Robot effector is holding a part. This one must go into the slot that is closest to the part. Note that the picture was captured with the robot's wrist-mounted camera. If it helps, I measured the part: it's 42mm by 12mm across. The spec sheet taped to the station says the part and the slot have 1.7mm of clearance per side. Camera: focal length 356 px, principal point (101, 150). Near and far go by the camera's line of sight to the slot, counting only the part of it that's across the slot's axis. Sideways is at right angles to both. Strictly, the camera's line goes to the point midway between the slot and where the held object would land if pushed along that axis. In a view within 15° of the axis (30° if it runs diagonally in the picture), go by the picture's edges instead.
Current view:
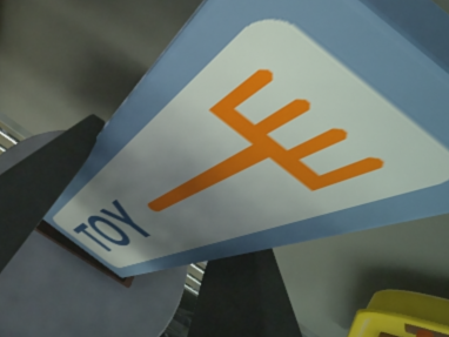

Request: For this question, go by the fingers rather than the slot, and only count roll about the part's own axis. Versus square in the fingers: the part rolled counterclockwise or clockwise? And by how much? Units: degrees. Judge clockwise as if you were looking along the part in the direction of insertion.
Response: clockwise, 6°
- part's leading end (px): (87, 233)
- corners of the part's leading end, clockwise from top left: (53, 190), (135, 252), (121, 278), (35, 214)

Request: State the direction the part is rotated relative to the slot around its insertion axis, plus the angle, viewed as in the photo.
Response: clockwise, 5°
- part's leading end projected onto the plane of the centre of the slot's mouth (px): (84, 235)
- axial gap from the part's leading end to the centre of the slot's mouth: 3.4 mm
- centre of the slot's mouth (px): (85, 236)
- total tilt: 0°
